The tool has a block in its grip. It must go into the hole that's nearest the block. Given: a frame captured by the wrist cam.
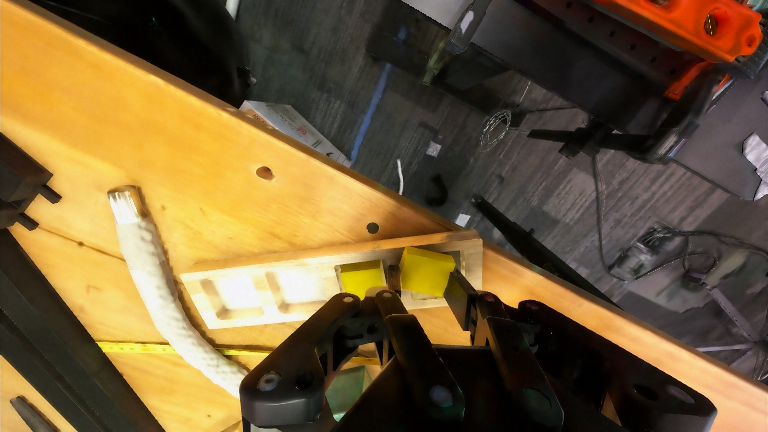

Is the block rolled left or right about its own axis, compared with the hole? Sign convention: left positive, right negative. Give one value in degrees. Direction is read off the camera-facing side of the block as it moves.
-22
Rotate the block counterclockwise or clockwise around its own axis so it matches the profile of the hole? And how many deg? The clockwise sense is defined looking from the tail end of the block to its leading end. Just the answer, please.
counterclockwise, 22°
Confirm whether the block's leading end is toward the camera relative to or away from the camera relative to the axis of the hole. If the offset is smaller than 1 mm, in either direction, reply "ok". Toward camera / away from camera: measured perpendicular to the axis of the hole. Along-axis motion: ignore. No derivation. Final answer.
toward
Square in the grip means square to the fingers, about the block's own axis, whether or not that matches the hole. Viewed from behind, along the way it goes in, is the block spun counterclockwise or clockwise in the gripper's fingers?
clockwise
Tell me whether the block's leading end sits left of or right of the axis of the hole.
left
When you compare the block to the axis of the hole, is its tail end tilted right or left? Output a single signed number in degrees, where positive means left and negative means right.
-2
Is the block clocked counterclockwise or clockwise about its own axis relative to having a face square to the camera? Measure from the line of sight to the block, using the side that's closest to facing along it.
clockwise
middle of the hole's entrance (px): (436, 276)
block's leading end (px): (422, 267)
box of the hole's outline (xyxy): [405, 249, 465, 301]
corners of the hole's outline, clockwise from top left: (405, 255), (464, 249), (465, 295), (411, 301)
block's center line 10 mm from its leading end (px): (425, 275)
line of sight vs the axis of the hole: 37°
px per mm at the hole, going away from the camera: 1.2
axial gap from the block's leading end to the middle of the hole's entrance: 3.6 mm
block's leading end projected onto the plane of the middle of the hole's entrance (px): (422, 264)
